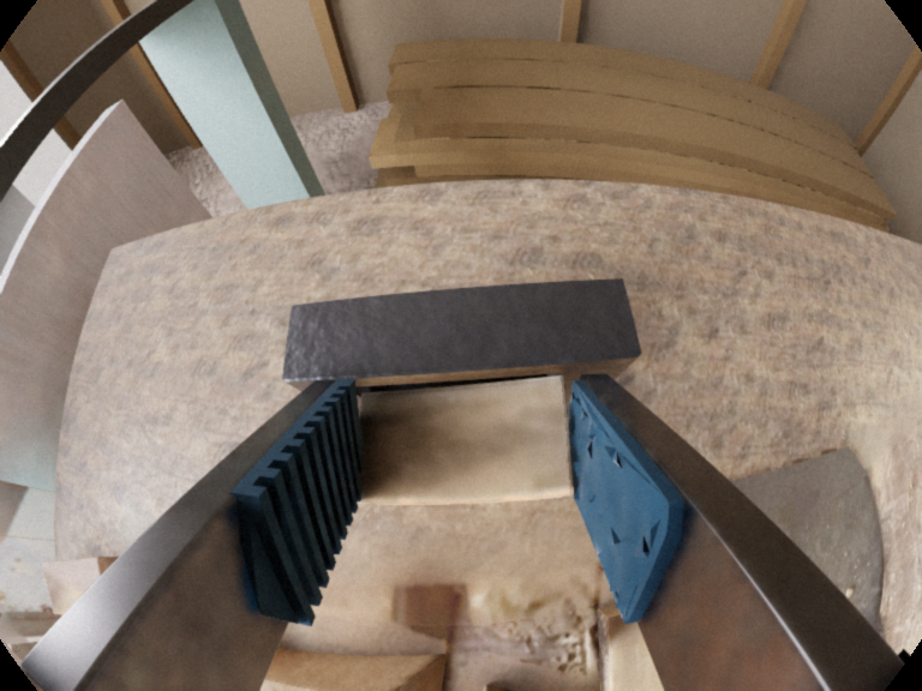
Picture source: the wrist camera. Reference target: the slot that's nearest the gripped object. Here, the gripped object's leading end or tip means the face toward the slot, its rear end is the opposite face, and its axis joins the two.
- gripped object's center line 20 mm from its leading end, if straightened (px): (468,482)
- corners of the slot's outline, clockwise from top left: (347,387), (562,372), (549,393), (370,405)

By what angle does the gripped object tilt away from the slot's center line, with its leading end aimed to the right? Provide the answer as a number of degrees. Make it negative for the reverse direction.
1

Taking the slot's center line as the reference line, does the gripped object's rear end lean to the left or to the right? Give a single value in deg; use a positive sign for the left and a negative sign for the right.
1

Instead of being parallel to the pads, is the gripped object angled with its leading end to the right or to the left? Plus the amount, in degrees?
left, 1°
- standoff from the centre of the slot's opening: 1 mm

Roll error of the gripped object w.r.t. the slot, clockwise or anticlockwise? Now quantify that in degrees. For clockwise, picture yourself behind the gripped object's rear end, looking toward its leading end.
anticlockwise, 7°
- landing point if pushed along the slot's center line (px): (463,388)

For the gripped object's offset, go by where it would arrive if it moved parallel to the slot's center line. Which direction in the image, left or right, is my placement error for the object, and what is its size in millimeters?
Right, 2 mm

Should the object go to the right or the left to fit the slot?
It should go to the left.
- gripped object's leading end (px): (463,393)

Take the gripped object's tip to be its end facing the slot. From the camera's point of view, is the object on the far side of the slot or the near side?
The near side

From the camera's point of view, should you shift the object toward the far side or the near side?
The far side
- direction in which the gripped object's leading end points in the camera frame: [-0.04, -0.92, 0.39]
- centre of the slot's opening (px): (456,391)

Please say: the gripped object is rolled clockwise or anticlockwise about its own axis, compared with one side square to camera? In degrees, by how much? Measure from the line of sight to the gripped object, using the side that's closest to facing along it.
anticlockwise, 10°
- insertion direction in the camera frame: [-0.05, -0.93, 0.38]

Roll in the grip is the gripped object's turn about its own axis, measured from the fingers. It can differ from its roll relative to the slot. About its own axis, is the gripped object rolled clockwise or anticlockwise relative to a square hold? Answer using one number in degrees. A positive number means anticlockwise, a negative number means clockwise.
10
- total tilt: 1°
